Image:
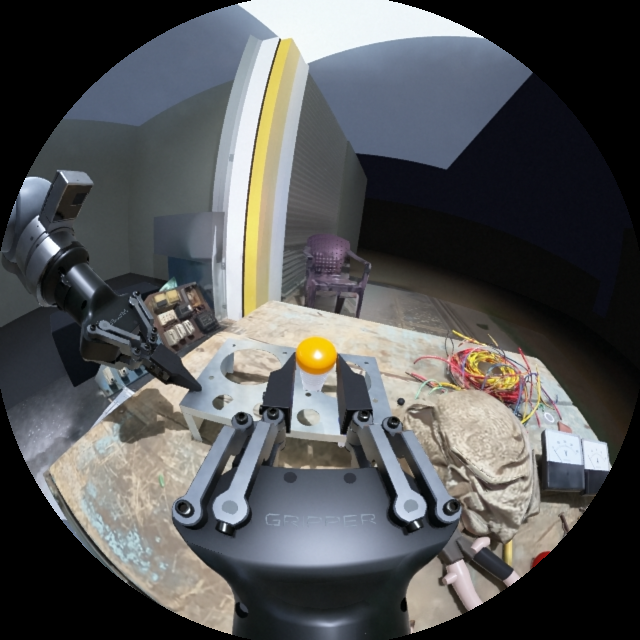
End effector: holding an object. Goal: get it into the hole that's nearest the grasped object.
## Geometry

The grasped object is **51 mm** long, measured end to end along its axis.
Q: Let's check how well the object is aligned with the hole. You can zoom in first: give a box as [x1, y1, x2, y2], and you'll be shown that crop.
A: [230, 300, 400, 470]
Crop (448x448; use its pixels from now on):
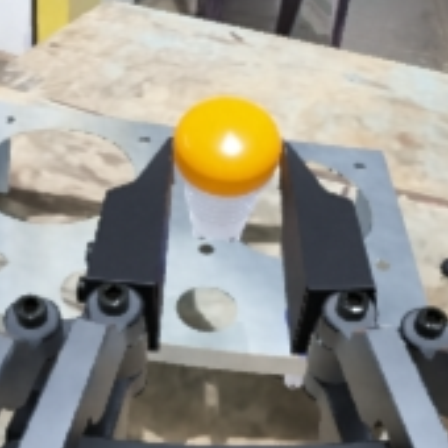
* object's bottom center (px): (216, 226)
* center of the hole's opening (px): (206, 308)
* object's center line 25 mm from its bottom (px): (222, 184)
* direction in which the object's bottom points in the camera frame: [-0.09, 0.71, 0.70]
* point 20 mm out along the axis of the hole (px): (212, 269)
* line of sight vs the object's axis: 28 degrees
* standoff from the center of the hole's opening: 3.51 cm
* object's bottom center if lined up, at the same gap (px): (216, 235)
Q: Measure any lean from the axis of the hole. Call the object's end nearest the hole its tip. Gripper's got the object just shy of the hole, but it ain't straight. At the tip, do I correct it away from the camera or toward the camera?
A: Toward
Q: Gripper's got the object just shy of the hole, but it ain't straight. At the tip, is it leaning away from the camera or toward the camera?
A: Away
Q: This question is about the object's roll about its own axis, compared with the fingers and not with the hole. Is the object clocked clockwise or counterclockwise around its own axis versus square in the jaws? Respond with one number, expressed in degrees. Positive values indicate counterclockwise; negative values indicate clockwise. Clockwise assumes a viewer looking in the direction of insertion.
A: 0
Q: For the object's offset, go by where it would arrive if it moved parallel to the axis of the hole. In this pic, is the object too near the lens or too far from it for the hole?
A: Too far
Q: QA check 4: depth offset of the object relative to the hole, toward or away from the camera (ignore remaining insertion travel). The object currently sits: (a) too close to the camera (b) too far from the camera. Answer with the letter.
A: b
